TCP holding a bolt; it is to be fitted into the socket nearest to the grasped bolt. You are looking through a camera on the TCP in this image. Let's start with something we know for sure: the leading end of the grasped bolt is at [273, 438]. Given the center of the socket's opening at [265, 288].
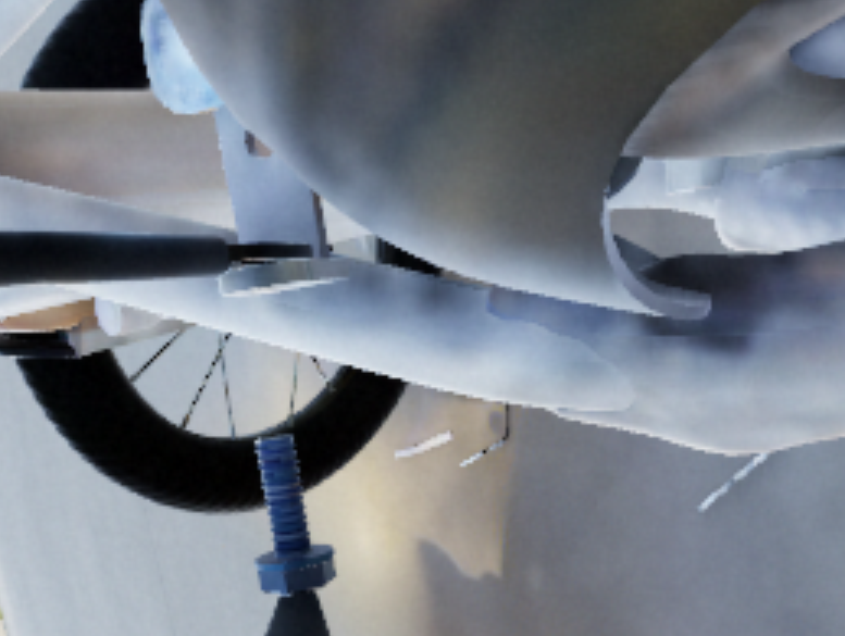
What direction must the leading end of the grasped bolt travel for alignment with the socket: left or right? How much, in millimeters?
2.3 mm right
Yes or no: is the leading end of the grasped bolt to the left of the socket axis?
yes
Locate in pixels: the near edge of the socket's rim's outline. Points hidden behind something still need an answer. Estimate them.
[265, 287]
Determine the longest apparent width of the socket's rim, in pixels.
52
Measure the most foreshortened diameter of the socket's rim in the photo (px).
3
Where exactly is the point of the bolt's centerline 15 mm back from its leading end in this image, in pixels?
[291, 540]
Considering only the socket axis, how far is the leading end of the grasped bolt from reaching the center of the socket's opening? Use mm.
20.3 mm
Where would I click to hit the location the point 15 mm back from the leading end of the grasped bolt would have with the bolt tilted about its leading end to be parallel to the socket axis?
[291, 540]
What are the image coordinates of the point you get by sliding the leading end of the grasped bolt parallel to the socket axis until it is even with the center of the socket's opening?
[248, 291]
